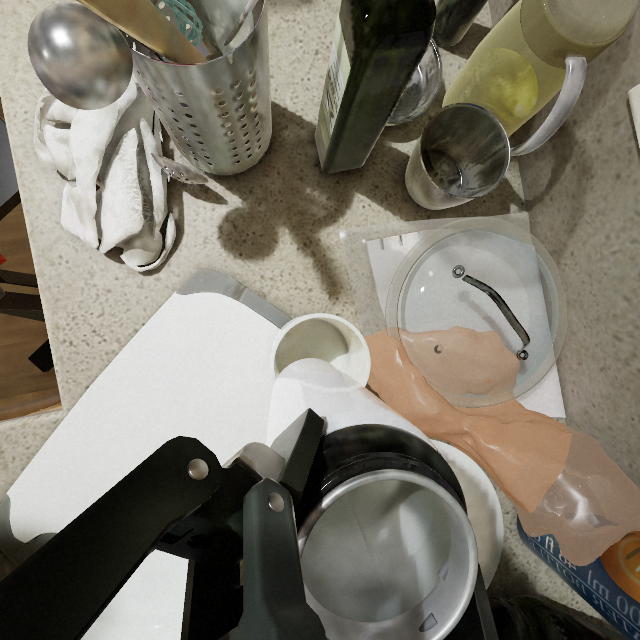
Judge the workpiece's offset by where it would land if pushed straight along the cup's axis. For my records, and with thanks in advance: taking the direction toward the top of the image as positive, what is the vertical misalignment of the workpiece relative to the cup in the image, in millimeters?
-28.5 mm

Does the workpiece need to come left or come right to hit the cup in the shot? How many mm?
Right, 10.2 mm
